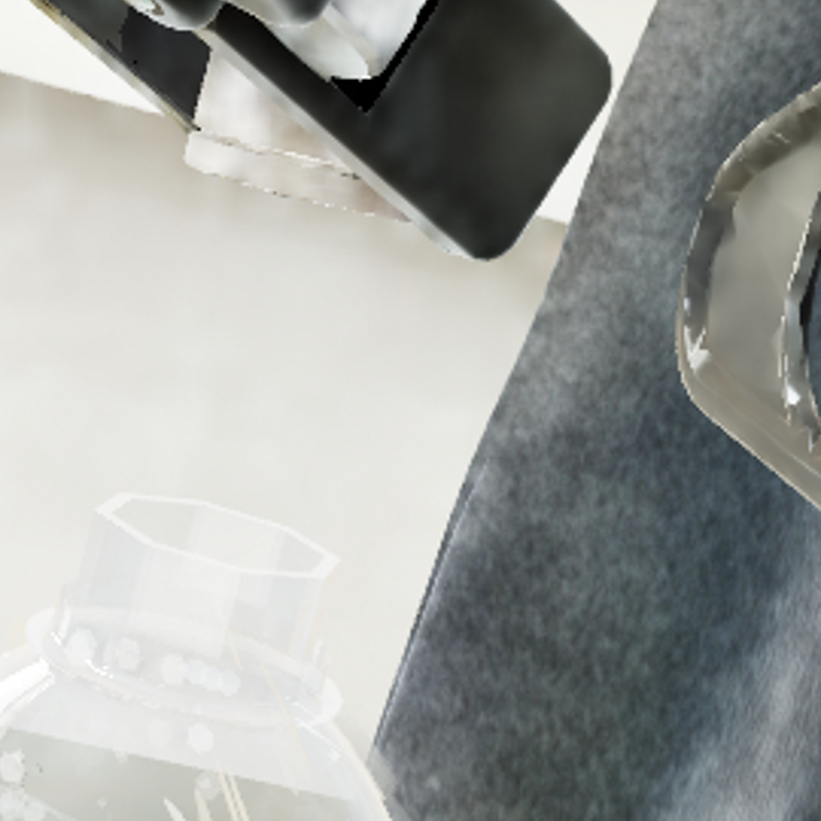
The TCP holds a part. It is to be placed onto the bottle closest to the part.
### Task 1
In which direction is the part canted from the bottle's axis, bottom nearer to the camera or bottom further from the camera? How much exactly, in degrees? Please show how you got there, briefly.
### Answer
If it were straight, the part would be seen about 84° from end-on
It's seen about 87° from end-on
Its back end leans 87 - 84 = 3° further from the camera, so its bottom points nearer to the camera
Answer: 3° nearer
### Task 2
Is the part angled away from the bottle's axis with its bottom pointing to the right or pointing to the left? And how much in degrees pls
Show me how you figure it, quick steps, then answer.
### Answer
Bottom at (339, 198)
10 mm back along its center line: (363, 89)
If it were straight, that would be at (368, 90)
The difference has a component of 4.6 px to the left
At about 11.23 px/mm, that's 4.6 / 11.23 = 0.4 mm
Its back end leans asin(0.4 / 10) = 2° that way, so its bottom points to the right
Answer: 2° right
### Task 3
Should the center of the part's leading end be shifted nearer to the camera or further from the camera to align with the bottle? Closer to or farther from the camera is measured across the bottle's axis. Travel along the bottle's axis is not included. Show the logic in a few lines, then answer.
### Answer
Bottom at (339, 198), bottle at (220, 534)
Gap along the axis ≈ 32.1 mm
Pushed straight on, it lands at (249, 532)
Its miss has a component of 9.5 px further from the camera
Scale that way ≈ 2.57 px/mm
Offset = 9.5 / 2.57 = 3.7 mm
Answer: nearer
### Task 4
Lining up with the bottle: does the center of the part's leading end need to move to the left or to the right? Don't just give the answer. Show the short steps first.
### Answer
Bottom at (339, 198), bottle at (220, 534)
Gap along the axis ≈ 32.1 mm
Pushed straight on, it lands at (249, 532)
Its miss has a component of 27.9 px to the right
Scale that way ≈ 10.99 px/mm
Offset = 27.9 / 10.99 = 2.5 mm
Answer: left
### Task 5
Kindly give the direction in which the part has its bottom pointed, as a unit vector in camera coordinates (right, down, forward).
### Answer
[-0.23, 0.96, 0.14]
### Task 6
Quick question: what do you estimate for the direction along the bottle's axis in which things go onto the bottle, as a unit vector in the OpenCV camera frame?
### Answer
[-0.27, 0.95, 0.18]
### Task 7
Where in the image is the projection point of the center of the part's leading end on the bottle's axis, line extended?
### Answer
(310, 194)
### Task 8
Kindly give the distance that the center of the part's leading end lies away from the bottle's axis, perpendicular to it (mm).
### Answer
4.5
